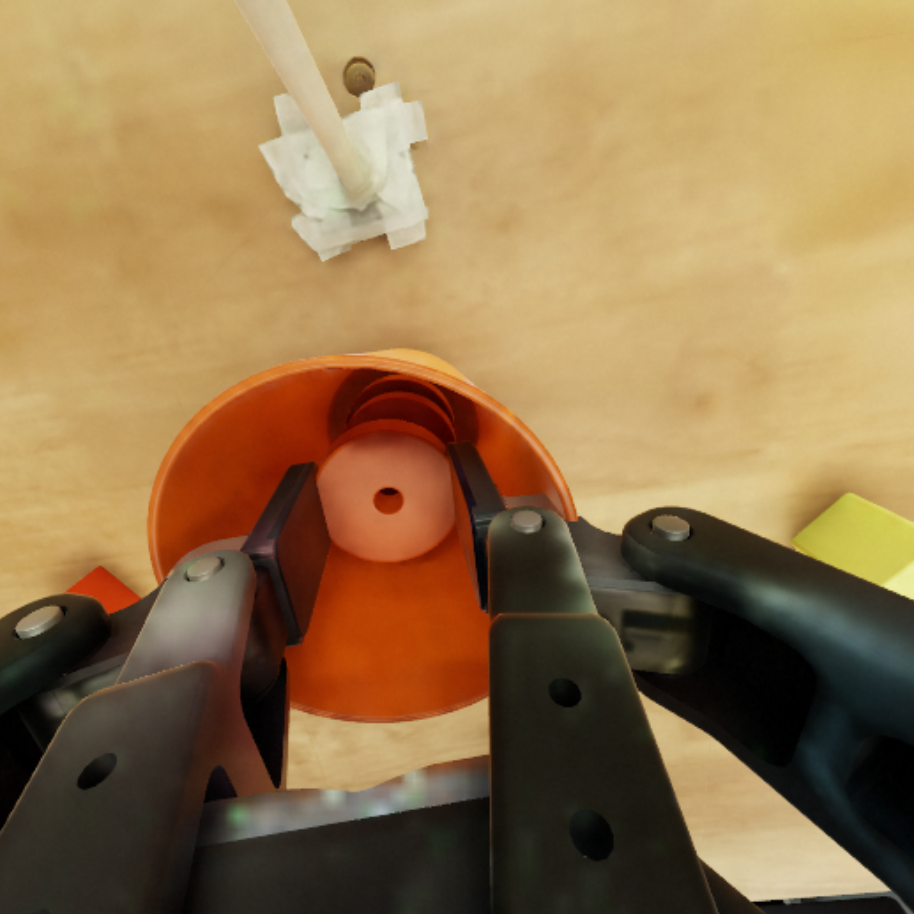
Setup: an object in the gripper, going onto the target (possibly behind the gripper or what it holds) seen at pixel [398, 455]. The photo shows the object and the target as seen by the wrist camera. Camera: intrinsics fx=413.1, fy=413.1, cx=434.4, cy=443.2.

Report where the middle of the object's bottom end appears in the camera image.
(389, 483)

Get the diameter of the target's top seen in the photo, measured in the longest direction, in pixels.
119 px

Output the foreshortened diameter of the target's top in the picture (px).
108 px

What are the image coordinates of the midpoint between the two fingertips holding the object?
(388, 487)

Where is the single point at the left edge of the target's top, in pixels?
(340, 440)

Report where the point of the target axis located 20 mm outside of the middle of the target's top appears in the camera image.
(391, 483)

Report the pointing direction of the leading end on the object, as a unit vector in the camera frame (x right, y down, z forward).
[-0.09, -0.36, 0.93]

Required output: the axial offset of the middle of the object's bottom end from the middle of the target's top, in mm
20.4 mm

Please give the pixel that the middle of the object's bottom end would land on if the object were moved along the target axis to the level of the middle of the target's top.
(396, 455)

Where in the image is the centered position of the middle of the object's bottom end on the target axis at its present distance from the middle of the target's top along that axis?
(391, 483)

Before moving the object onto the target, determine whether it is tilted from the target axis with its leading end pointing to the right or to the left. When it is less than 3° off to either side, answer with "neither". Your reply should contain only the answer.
Left
